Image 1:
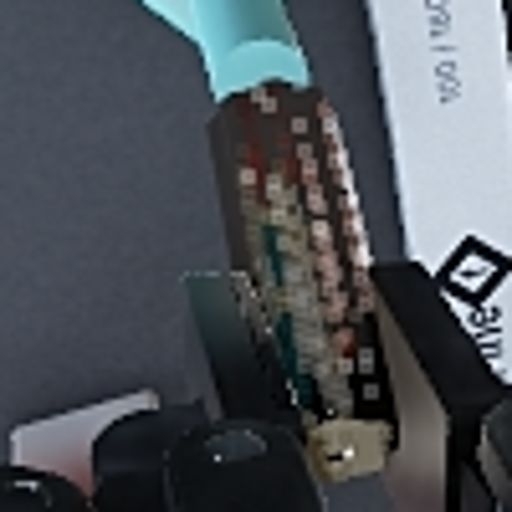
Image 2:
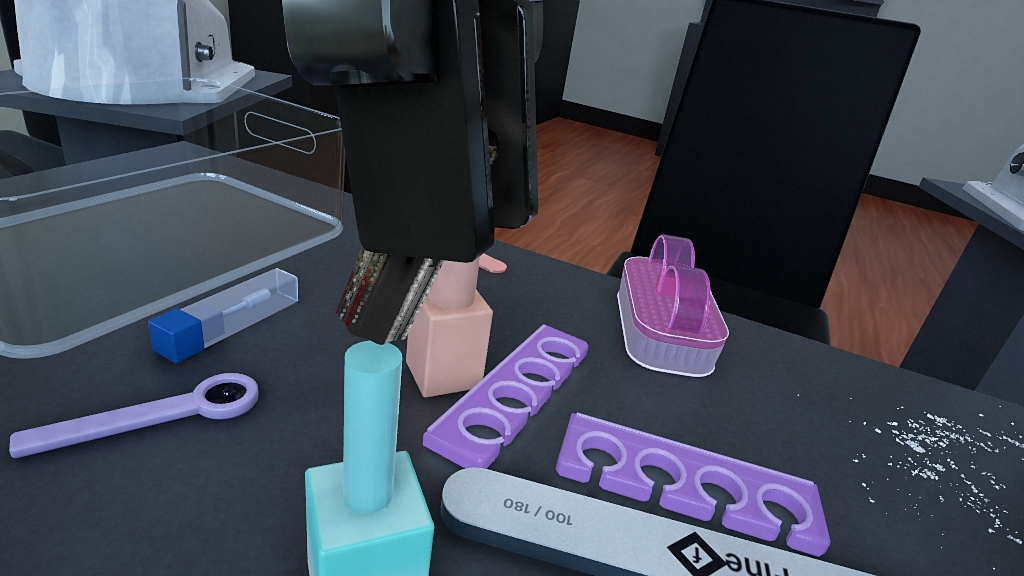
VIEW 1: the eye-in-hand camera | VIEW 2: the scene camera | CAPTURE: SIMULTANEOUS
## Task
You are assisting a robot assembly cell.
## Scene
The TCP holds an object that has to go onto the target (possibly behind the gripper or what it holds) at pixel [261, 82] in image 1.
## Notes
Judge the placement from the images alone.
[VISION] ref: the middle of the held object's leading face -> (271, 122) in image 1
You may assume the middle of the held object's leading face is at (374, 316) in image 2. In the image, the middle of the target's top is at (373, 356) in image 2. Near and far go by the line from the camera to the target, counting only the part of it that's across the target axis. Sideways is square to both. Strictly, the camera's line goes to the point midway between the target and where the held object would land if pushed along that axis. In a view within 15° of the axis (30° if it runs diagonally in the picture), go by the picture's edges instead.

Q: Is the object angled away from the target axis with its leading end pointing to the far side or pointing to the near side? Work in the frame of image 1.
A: near side

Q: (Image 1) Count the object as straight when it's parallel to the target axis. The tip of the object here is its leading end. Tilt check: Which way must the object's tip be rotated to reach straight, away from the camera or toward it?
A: The tip must be rotated 19° away from the camera.
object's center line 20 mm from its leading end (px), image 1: (299, 257)
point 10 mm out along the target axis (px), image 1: (274, 122)
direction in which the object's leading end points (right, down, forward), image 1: [-0.07, -0.88, 0.47]
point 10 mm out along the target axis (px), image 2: (375, 316)
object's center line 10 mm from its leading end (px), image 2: (390, 280)
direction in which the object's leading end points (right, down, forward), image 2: [-0.44, 0.73, 0.53]
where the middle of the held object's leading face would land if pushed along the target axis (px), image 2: (372, 357)
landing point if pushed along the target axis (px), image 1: (258, 82)
